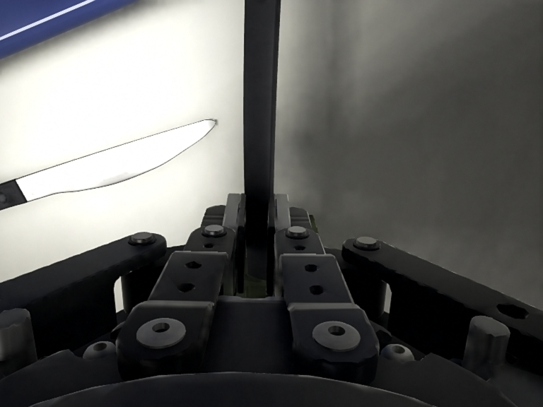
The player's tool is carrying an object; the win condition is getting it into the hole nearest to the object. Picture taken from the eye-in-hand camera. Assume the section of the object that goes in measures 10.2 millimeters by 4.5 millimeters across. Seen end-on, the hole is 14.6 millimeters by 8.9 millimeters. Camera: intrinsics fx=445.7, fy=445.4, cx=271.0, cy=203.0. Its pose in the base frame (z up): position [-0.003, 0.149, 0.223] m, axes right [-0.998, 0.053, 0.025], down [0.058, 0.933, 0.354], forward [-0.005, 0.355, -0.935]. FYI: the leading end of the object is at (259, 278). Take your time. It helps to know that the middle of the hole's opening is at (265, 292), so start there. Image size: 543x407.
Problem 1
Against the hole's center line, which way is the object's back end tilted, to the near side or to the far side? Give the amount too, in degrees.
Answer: near side, 0.6 degrees
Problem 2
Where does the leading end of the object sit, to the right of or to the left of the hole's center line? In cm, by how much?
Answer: left, 0.23 cm
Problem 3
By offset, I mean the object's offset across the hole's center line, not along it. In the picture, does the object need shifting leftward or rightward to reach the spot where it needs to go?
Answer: It needs shifting rightward.
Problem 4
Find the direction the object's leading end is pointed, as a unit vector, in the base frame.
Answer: [0.08, 1.00, -0.01]
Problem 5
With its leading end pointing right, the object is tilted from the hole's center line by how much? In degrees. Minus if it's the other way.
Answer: +0.1
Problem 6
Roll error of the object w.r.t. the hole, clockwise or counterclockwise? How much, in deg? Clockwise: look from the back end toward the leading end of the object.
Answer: clockwise, 26.8 degrees
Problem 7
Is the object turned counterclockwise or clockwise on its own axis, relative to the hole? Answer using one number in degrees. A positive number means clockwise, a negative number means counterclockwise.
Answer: +26.8
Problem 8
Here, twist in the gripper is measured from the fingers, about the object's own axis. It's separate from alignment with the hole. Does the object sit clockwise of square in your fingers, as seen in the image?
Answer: Yes
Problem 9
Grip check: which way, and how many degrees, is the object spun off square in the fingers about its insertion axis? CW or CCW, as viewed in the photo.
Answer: CW 26.0°
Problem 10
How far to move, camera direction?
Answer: 7.2 mm toward the camera.
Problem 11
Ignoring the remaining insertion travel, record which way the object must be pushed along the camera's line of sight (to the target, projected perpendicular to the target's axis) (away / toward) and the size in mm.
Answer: Toward, 7.2 mm
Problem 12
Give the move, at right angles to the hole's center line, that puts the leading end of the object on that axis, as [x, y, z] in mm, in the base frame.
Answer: [-2.1, 0.2, 7.3]
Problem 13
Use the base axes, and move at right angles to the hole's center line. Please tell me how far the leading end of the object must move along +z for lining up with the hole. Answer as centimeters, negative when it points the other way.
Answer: +0.73
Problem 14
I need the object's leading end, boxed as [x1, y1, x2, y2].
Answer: [247, 273, 272, 282]
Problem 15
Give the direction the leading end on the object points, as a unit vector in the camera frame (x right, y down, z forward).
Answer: [-0.03, 0.93, 0.36]
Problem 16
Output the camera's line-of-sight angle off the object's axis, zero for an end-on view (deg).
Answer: 59.2 degrees
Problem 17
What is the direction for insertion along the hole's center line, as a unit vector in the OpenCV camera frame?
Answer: [-0.03, 0.94, 0.35]
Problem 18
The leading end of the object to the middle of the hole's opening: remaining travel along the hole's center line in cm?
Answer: 0.16 cm
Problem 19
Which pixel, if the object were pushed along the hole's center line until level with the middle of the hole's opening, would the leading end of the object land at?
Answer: (259, 282)
